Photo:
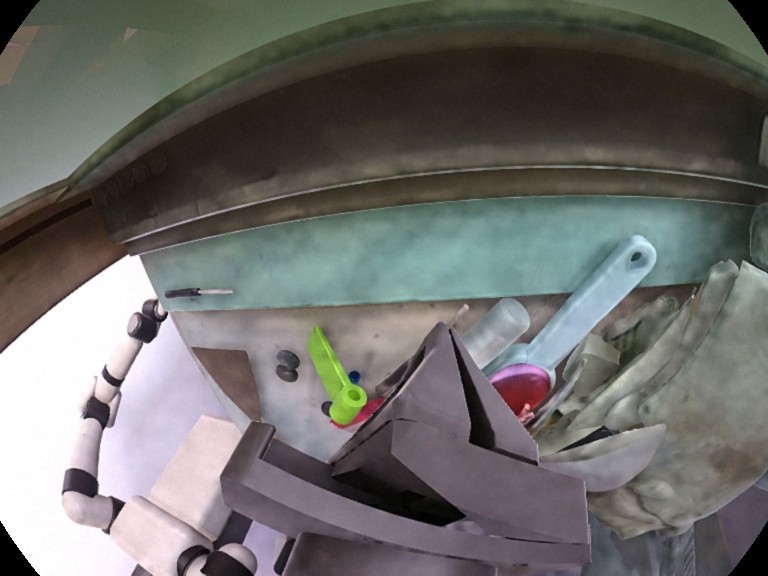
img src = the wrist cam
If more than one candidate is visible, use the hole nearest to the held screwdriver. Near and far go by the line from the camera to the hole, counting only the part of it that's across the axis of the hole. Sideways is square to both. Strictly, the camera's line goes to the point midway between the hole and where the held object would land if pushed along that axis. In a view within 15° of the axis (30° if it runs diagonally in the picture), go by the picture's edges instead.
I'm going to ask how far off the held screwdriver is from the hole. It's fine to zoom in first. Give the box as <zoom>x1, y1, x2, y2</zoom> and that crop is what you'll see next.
<zoom>320, 340, 430, 450</zoom>
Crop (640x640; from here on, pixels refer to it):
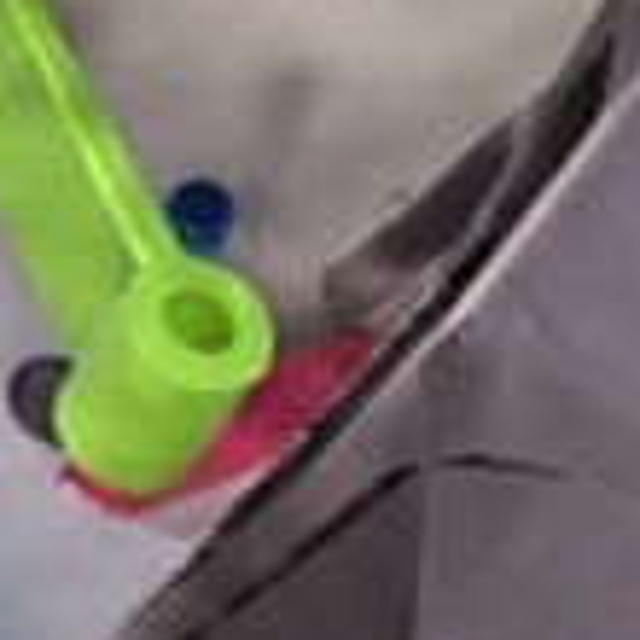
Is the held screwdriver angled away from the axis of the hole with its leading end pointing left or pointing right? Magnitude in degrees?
Left, 11 degrees
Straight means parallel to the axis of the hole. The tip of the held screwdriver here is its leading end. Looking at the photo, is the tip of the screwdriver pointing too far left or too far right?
It's pointing too far left.
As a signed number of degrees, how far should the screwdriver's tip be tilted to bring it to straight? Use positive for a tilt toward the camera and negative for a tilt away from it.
+4°
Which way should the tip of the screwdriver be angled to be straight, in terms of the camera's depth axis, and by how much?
Toward the camera, 4°
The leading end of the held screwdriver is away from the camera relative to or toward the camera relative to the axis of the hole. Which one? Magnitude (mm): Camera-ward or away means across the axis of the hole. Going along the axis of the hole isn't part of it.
Toward, 2.6 mm
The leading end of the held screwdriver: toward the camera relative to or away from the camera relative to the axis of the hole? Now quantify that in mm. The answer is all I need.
Toward, 2.6 mm
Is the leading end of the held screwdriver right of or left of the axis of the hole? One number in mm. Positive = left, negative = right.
-11.3
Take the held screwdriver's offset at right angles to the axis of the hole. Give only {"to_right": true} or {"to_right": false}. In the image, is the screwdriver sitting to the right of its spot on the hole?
{"to_right": true}
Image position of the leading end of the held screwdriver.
(351, 291)
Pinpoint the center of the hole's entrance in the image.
(198, 322)
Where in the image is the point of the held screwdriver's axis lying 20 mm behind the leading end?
(465, 209)
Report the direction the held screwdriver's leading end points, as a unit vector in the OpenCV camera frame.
[-0.54, 0.61, 0.58]
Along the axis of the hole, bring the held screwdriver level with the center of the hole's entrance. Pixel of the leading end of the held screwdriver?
(272, 395)
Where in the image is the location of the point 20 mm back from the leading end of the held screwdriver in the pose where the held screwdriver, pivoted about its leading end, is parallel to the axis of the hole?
(437, 175)
